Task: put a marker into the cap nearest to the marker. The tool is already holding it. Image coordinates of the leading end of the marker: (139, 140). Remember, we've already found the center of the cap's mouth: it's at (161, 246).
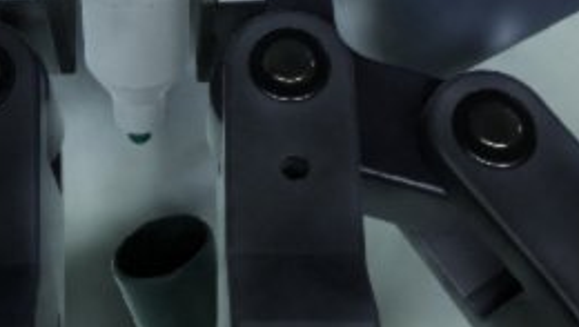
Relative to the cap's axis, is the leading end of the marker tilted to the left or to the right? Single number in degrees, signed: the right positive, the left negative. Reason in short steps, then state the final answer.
Leading end at (139, 140)
20 mm back along its center line: (136, 33)
If it were straight, that would be at (92, 27)
The difference has a component of 37.3 px to the right
At about 6.94 px/mm, that's 37.3 / 6.94 = 5.4 mm
Its back end leans asin(5.4 / 20) = 16° that way, so its leading end points to the left
Final answer: -16
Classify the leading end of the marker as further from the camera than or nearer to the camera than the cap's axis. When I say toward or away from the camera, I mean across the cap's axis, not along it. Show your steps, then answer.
Leading end at (139, 140), cap at (161, 246)
Gap along the axis ≈ 17.9 mm
Pushed straight in, it lands at (178, 233)
Its miss has a component of 4.7 px further from the camera
Scale that way ≈ 3.43 px/mm
Offset = 4.7 / 3.43 = 1.4 mm
Final answer: further
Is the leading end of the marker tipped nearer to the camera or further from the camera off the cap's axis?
further
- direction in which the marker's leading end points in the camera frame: [0.00, 0.83, 0.56]
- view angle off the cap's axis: 58 deg
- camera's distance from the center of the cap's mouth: 17.3 cm
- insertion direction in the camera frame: [0.33, 0.87, 0.36]
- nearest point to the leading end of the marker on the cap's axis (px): (121, 152)
